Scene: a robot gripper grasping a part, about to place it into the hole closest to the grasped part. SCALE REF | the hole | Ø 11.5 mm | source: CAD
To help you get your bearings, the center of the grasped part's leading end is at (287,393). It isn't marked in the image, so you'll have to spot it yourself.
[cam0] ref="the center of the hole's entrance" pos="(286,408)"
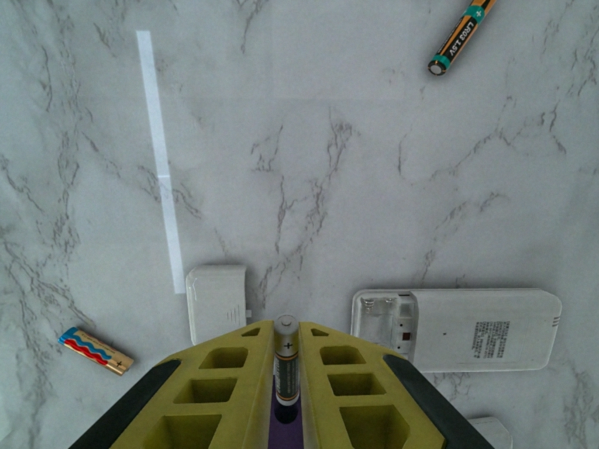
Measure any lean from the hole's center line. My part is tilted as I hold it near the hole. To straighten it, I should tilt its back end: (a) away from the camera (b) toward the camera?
b

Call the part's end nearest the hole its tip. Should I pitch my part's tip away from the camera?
Yes.

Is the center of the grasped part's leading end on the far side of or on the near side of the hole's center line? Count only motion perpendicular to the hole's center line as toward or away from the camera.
far side

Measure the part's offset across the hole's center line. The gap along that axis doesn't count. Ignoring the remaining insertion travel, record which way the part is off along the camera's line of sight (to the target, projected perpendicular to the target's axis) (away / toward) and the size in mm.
Away, 1.7 mm

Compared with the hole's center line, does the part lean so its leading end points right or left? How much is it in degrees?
0.0 degrees

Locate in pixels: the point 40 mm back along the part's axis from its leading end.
(286,329)

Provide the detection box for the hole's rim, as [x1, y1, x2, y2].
[273, 394, 298, 424]

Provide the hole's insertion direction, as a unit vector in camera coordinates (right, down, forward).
[-0.02, 0.84, 0.55]

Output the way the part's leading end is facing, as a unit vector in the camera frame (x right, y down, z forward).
[-0.01, 0.90, 0.43]

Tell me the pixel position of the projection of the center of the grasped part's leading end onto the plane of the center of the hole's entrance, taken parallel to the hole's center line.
(287,404)

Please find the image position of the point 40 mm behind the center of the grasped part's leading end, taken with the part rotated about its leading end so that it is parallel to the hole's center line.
(286,343)
